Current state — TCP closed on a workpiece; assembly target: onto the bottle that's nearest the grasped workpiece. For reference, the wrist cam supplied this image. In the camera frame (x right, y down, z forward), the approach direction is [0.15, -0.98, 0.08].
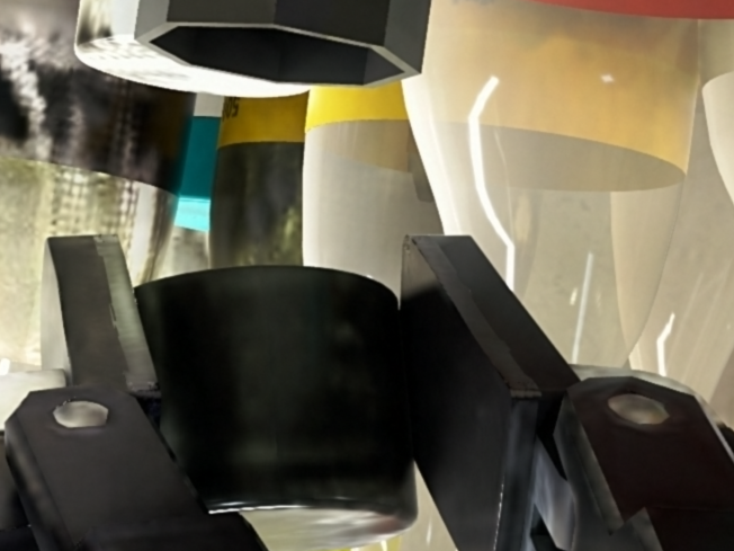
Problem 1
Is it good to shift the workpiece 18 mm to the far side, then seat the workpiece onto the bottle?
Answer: No. That move goes the wrong way. Swing the workpiece's back end 12° left and 14° to the far side, pivoting on its leading end. Move the workpiece 18 mm to the near side. Then slide it straight on.

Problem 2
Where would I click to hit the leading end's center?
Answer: (243, 312)

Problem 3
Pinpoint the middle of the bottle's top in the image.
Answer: (274, 56)

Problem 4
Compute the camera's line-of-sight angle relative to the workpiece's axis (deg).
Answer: 74°

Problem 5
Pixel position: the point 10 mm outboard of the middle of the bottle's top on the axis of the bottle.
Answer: (260, 154)

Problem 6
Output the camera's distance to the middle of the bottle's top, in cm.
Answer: 16.3 cm

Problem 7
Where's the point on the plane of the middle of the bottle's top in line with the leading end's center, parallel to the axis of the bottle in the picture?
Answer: (275, 90)

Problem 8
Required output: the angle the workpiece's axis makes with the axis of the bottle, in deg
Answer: 19°
